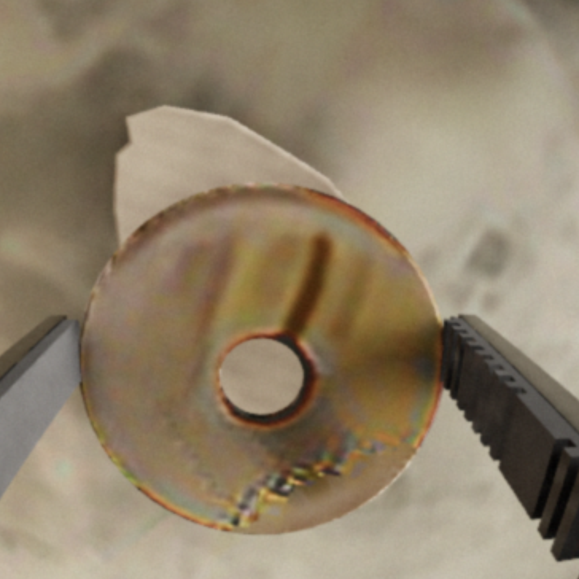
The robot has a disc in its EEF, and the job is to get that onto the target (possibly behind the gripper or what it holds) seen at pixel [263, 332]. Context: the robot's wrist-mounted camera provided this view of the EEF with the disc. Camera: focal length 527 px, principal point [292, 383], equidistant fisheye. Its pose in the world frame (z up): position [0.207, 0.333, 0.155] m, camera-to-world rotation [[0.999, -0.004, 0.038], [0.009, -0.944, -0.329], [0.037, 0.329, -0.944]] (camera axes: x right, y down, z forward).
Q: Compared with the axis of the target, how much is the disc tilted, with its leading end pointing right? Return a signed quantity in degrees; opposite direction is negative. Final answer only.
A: -1

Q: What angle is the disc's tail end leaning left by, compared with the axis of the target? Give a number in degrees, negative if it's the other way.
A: -1
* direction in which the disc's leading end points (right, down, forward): [-0.05, -0.33, 0.94]

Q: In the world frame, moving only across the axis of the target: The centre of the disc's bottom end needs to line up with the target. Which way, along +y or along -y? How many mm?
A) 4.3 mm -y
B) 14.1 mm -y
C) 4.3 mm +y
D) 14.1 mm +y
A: A

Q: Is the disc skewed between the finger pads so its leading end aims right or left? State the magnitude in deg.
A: Hard to tell from this view: probably between 15 degrees left and 20 degrees right. I'd look again from closer, or from another side.
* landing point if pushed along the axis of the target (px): [265, 317]

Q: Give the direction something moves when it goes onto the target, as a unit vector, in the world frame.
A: [0.00, 0.00, -1.00]

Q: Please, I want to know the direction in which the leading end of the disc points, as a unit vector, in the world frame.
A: [-0.01, 0.00, -1.00]

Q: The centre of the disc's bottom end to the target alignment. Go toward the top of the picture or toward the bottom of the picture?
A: down

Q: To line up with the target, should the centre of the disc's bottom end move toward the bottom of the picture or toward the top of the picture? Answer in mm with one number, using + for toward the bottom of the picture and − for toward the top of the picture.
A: 4.3
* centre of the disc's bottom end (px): [261, 376]
